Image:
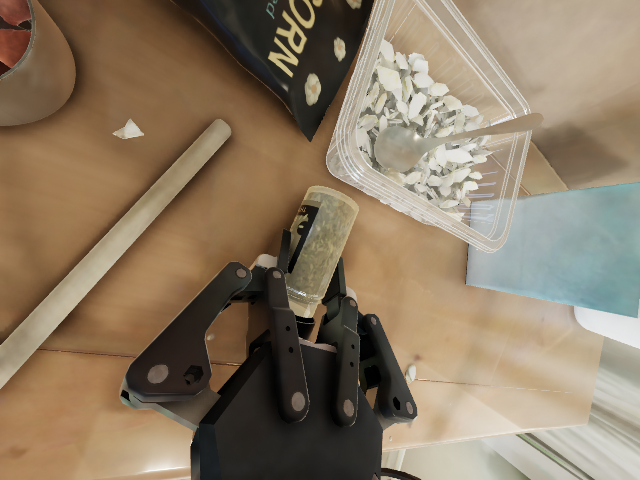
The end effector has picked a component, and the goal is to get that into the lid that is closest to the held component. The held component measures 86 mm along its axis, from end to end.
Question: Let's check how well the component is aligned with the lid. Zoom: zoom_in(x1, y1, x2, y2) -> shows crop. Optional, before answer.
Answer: zoom_in(190, 150, 400, 360)
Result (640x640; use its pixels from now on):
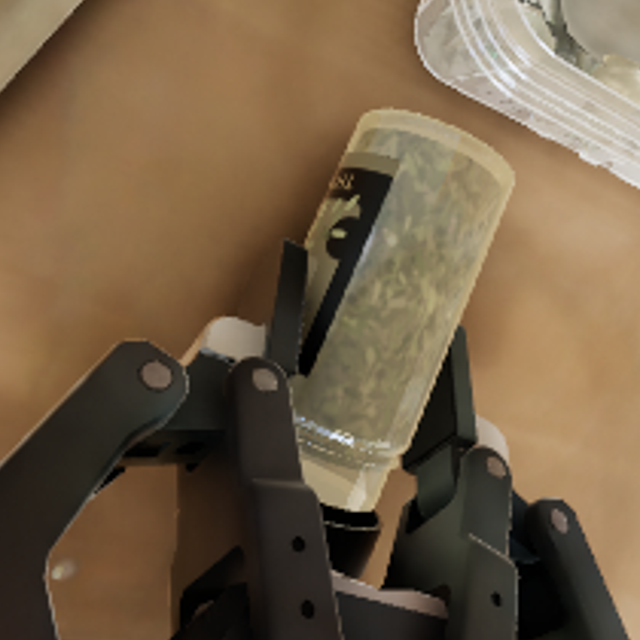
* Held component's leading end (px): (301, 474)
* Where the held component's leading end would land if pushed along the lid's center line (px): (296, 485)
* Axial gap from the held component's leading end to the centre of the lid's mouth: 2.5 mm
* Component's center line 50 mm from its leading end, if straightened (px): (379, 279)
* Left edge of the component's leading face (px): (226, 443)
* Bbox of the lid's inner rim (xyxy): [205, 451, 377, 527]
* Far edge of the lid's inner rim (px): (300, 471)
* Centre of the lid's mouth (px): (293, 487)
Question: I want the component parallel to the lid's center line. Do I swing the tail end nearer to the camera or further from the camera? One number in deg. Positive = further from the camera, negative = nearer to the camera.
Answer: +1
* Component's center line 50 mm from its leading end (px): (383, 280)
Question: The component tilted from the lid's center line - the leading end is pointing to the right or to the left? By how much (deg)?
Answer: Left, 1°
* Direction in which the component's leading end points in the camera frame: [-0.38, 0.92, -0.12]
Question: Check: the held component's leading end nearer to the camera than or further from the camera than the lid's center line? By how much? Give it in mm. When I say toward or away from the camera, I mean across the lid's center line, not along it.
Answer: Can't tell exactly from this view: somewhere between 5.0 mm nearer and 9.0 mm further. A closer look or another angle would help.
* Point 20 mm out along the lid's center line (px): (326, 404)
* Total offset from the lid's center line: 3.6 mm
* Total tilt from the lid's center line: 2°
